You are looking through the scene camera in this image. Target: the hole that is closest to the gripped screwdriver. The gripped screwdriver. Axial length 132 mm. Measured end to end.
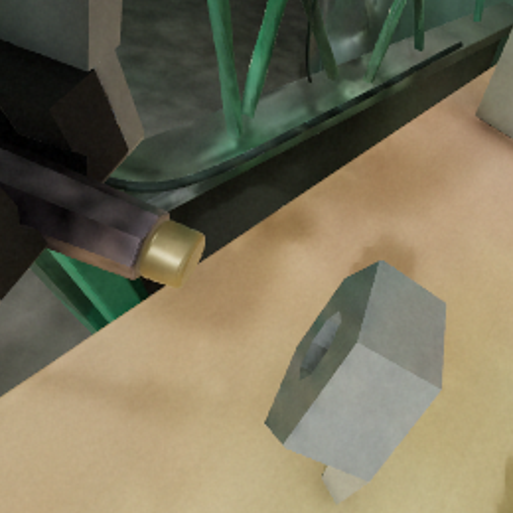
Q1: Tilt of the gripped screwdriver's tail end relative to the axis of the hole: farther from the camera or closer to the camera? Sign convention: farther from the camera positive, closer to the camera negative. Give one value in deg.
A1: 2
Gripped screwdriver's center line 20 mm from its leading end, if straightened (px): (55, 186)
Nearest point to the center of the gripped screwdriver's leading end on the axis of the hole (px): (190, 275)
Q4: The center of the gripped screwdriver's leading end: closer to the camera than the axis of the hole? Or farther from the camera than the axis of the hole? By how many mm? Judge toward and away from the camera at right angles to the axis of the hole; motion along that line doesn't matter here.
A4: Closer, 6.3 mm
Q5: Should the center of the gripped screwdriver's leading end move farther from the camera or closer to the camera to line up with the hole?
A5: Farther
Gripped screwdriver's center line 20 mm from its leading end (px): (47, 203)
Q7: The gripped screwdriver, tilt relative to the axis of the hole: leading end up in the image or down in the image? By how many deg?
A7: Up, 8 deg
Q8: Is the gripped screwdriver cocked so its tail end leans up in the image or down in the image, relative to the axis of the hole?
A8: Down
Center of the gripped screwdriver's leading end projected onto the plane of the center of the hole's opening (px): (332, 338)
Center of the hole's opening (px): (319, 344)
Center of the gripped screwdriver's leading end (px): (193, 262)
